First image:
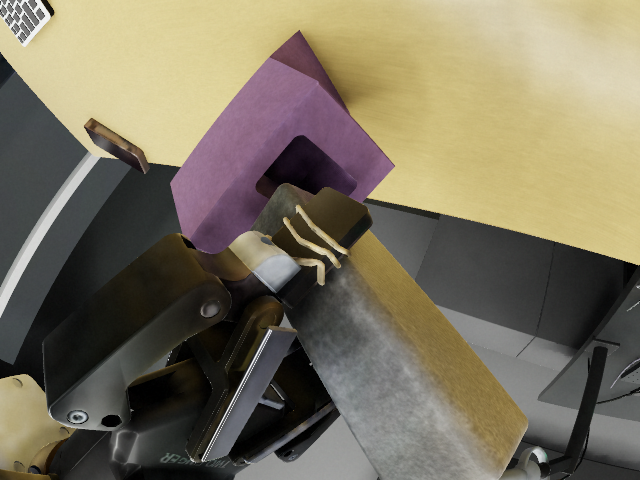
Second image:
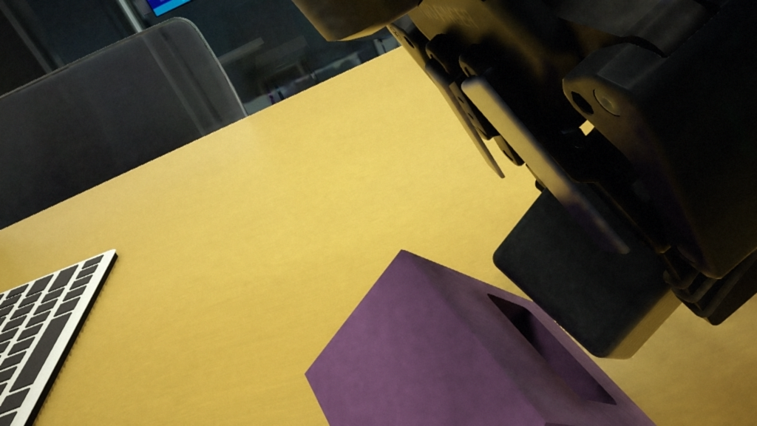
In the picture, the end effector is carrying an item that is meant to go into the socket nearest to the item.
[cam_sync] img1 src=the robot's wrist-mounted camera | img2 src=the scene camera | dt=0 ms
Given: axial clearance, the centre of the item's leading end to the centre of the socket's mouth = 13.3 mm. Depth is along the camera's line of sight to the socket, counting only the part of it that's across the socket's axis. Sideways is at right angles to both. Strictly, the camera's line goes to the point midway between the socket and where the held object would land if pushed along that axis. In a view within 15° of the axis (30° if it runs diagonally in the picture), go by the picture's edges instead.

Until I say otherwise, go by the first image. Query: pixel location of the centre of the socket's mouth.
x=310, y=185
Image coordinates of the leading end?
x=302, y=222
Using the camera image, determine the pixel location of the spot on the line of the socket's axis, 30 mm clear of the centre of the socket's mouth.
x=342, y=221
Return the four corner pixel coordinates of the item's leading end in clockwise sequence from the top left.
x=280, y=179, x=352, y=212, x=318, y=255, x=244, y=234
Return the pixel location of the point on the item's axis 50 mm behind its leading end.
x=357, y=301
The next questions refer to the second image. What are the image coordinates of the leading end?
x=553, y=311
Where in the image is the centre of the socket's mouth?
x=549, y=346
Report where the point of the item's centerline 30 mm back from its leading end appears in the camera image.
x=612, y=242
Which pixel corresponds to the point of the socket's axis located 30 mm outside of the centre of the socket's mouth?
x=605, y=284
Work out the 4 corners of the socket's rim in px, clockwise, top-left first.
x=483, y=291, x=527, y=307, x=620, y=406, x=579, y=398
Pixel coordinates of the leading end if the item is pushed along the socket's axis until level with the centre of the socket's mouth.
x=528, y=339
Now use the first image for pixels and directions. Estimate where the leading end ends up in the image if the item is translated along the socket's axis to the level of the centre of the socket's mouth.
x=290, y=207
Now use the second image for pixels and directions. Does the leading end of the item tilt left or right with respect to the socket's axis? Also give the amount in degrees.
Right, 1°
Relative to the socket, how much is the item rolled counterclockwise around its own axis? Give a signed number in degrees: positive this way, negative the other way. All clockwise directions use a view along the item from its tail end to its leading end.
+8
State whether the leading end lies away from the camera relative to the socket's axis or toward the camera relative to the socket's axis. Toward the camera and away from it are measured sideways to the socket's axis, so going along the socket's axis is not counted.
Toward
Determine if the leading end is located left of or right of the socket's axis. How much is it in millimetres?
Left, 6.9 mm
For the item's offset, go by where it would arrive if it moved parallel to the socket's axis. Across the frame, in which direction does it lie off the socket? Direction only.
left
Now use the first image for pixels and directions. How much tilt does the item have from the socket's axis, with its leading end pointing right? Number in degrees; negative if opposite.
+1
